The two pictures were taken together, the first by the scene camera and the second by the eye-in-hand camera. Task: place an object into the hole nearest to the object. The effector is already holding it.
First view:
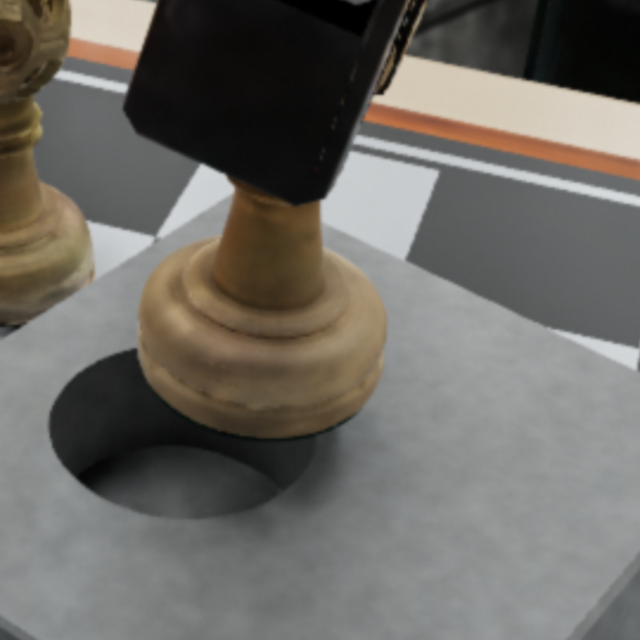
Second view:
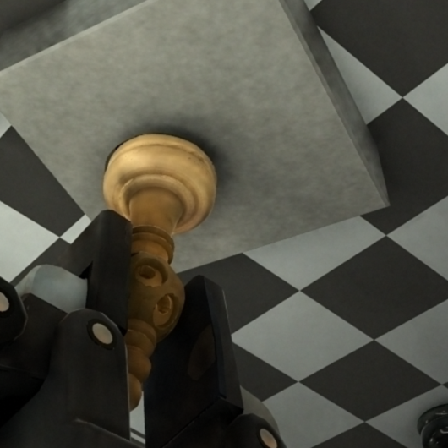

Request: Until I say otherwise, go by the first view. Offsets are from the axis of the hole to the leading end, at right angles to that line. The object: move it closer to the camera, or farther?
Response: Closer

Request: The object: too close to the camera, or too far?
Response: Too far

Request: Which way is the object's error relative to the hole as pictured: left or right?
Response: Right

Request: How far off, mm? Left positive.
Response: -8.1 mm

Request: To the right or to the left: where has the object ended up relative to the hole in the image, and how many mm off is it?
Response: To the right, 8.1 mm
